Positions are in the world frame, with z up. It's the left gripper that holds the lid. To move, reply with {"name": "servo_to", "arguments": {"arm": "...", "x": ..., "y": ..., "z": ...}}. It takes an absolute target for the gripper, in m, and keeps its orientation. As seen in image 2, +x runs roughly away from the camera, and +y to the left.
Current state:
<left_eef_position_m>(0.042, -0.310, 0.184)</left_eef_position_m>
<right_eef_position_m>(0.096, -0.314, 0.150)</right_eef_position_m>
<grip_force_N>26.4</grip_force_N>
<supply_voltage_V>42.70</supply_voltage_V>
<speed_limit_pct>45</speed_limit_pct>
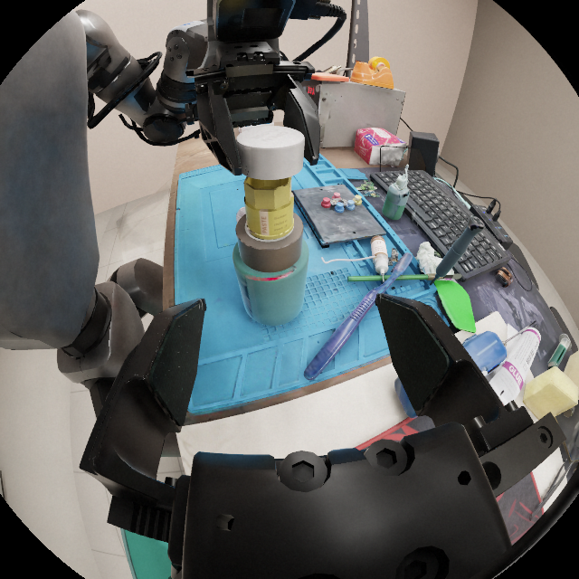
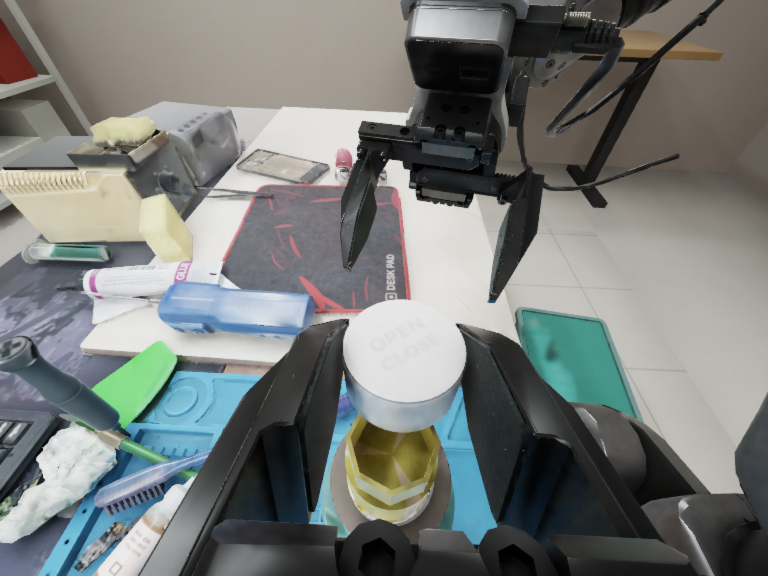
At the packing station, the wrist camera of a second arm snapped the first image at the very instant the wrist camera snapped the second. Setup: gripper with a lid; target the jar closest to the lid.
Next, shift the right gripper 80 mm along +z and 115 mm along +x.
{"name": "servo_to", "arguments": {"arm": "right", "x": 0.211, "y": -0.314, "z": 0.230}}

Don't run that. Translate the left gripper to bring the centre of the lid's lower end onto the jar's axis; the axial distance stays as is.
{"name": "servo_to", "arguments": {"arm": "left", "x": 0.028, "y": -0.310, "z": 0.184}}
